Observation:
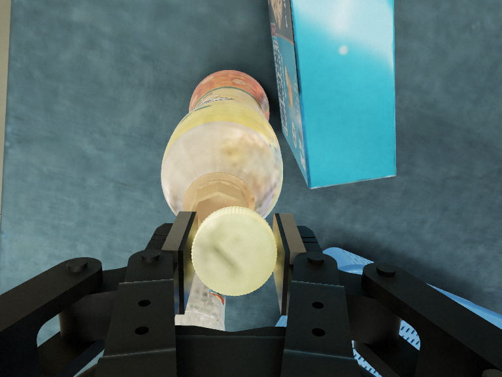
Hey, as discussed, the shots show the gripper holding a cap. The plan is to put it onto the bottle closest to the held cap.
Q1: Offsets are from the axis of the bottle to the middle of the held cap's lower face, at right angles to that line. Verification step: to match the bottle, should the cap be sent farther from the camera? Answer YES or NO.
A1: NO

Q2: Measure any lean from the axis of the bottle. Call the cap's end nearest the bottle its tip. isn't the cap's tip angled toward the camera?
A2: no

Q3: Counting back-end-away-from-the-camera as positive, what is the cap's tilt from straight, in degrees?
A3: -19.8 degrees

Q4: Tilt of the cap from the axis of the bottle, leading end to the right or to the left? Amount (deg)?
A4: right, 1.0°

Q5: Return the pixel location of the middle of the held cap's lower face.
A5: (234, 246)

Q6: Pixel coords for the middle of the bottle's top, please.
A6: (218, 219)

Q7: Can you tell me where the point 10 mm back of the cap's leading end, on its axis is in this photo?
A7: (234, 252)

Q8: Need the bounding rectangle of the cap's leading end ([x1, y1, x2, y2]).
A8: [194, 206, 275, 286]

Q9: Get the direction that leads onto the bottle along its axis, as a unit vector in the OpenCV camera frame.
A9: [-0.05, -0.40, 0.91]

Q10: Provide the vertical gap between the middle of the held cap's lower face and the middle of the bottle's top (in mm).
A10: 18.0 mm

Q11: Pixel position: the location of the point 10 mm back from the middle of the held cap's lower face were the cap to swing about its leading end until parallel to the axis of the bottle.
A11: (235, 261)

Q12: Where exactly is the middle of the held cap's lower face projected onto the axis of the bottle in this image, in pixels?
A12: (216, 242)

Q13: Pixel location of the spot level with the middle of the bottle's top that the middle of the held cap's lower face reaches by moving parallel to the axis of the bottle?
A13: (234, 223)
